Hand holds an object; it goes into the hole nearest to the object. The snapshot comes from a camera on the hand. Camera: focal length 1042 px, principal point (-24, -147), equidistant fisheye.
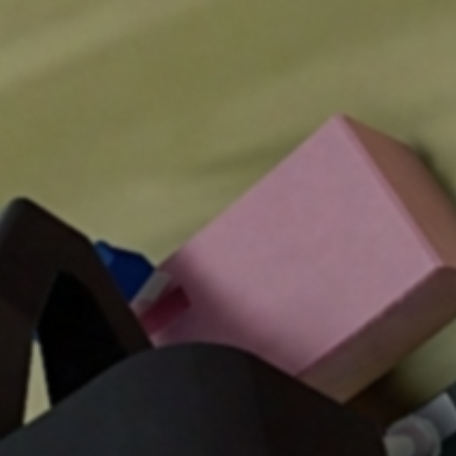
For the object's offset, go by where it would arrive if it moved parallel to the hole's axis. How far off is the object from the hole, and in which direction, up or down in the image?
2.9 mm up
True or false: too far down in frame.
False
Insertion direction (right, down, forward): [0.71, 0.40, 0.58]
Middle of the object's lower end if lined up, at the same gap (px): (142, 327)
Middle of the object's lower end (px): (145, 309)
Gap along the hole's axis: 0.1 mm
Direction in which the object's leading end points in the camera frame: [0.71, 0.42, 0.56]
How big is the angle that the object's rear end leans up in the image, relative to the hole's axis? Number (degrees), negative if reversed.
1
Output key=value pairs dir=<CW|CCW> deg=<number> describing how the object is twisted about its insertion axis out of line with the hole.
dir=CCW deg=17
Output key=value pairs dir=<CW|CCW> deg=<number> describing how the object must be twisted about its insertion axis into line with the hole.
dir=CW deg=17
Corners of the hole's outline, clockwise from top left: (97, 347), (180, 284), (191, 305), (106, 368)
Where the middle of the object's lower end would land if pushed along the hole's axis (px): (145, 309)
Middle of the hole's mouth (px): (143, 327)
